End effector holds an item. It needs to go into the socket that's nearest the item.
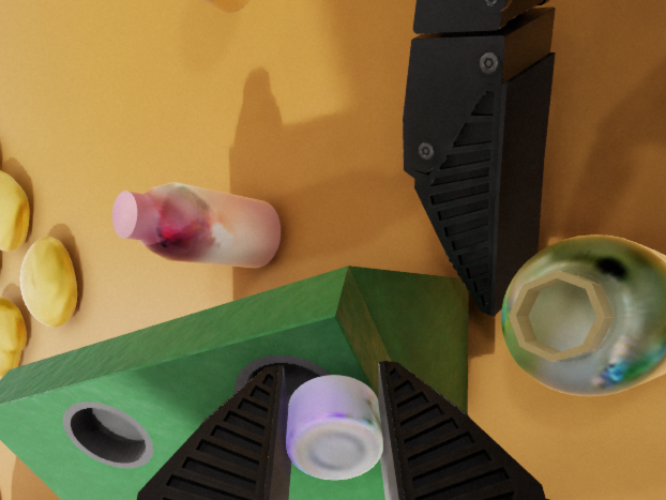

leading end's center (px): (333, 406)
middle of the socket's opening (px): (289, 399)
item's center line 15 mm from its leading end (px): (334, 450)
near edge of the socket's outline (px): (297, 365)
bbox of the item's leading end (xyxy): [288, 372, 378, 437]
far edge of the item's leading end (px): (324, 436)
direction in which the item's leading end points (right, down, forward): [0.05, -0.62, 0.78]
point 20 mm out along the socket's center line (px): (272, 455)
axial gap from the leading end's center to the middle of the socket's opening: 4.2 mm
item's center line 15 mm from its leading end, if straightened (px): (323, 450)
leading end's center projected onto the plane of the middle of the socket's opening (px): (335, 395)
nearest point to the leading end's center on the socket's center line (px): (286, 410)

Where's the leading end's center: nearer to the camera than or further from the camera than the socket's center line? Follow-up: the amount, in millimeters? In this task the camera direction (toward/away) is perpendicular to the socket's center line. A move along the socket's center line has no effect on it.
nearer, 6.1 mm

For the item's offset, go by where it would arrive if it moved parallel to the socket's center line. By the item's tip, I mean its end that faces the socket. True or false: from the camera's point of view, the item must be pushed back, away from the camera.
True

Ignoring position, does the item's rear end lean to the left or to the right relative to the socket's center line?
right

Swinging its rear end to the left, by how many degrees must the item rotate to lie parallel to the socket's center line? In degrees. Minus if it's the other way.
9.3
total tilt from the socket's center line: 9.7°
